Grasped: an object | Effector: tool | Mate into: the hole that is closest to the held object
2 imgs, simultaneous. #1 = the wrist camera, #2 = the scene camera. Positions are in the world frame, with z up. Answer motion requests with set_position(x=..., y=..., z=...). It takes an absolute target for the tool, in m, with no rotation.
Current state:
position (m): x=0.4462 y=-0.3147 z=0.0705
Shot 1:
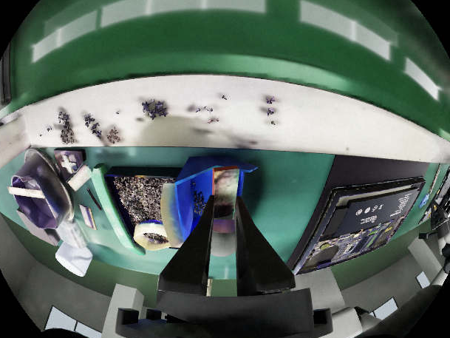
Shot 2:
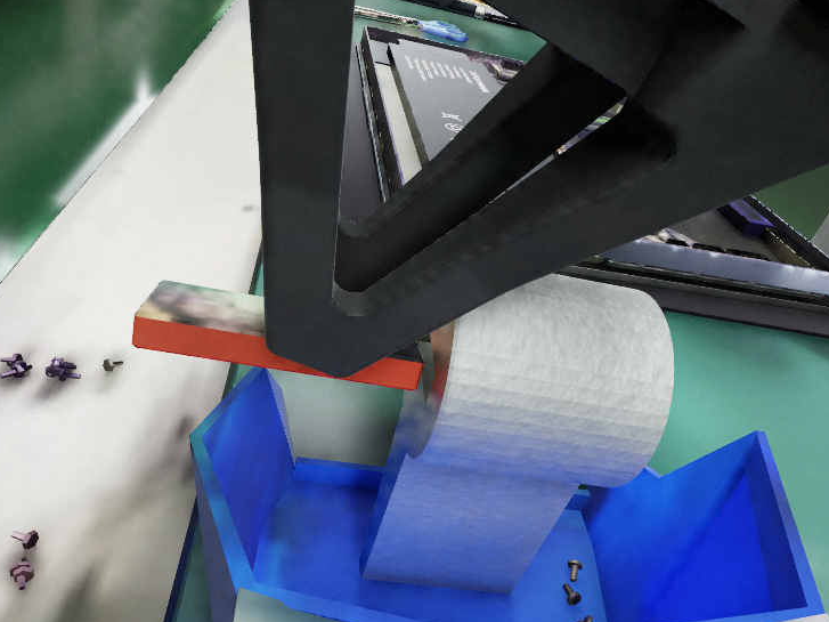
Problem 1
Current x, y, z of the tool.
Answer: x=0.4462 y=-0.3147 z=0.0705
